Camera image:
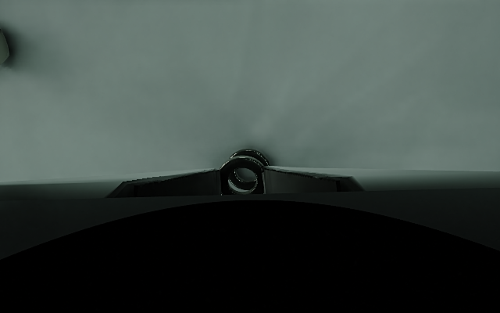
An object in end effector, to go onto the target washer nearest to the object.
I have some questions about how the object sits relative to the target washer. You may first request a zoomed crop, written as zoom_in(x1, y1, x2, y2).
zoom_in(180, 110, 310, 240)
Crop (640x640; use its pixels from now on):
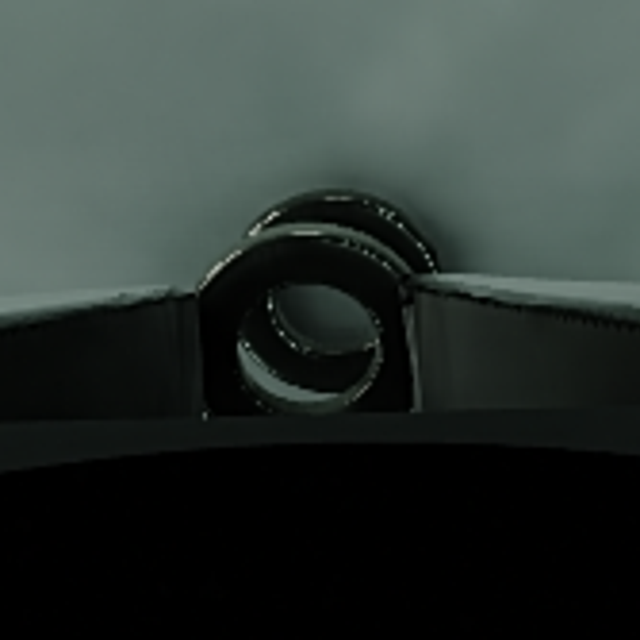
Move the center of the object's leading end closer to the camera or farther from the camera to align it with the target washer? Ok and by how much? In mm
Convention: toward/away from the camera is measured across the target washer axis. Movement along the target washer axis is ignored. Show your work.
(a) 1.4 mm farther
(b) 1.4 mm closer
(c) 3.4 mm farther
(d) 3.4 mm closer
Leading end at (307, 339), target washer at (334, 300)
Gap along the axis ≈ 14.3 mm
Pushed straight on, it lands at (315, 263)
Its miss has a component of 35.1 px closer to the camera
Scale that way ≈ 10.34 px/mm
Offset = 35.1 / 10.34 = 3.4 mm
Final answer: c
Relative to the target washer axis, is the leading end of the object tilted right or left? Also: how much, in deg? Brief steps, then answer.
Leading end at (307, 339)
10 mm back along its center line: (309, 404)
If it were straight, that would be at (301, 405)
The difference has a component of 7.5 px right
At about 14.22 px/mm, that's 7.5 / 14.22 = 0.5 mm
Its rear end leans asin(0.5 / 10) = 3° that way, so its leading end points left
Final answer: left, 3 deg
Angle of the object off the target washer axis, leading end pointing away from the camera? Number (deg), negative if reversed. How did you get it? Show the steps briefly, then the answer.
If it were straight, the object would be seen about 28° from end-on
It's seen about 27° from end-on
Its rear end leans 28 - 27 = 1° closer to the camera, so its leading end points farther from the camera
Final answer: +1
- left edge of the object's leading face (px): (181, 332)
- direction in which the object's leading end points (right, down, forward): [-0.04, -0.38, 0.92]
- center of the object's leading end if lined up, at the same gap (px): (330, 379)
